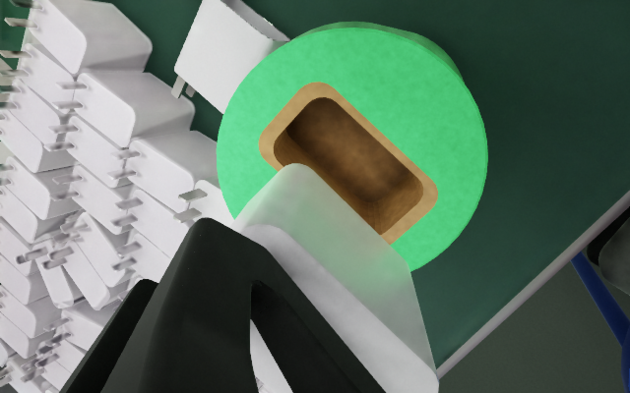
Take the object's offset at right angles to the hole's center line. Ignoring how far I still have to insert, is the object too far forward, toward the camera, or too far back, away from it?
It's too far back.
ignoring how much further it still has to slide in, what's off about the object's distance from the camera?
it's too far
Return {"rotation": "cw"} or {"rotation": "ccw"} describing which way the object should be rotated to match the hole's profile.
{"rotation": "ccw"}
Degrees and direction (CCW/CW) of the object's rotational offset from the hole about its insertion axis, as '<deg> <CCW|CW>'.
2.1 CW
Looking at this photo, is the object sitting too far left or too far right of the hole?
It's sitting too far left.
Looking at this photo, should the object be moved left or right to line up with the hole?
It should be moved right.
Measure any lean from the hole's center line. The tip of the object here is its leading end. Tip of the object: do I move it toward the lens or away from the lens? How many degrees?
Toward the lens, 6.3°
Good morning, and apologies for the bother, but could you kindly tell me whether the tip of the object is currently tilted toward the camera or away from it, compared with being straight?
Away
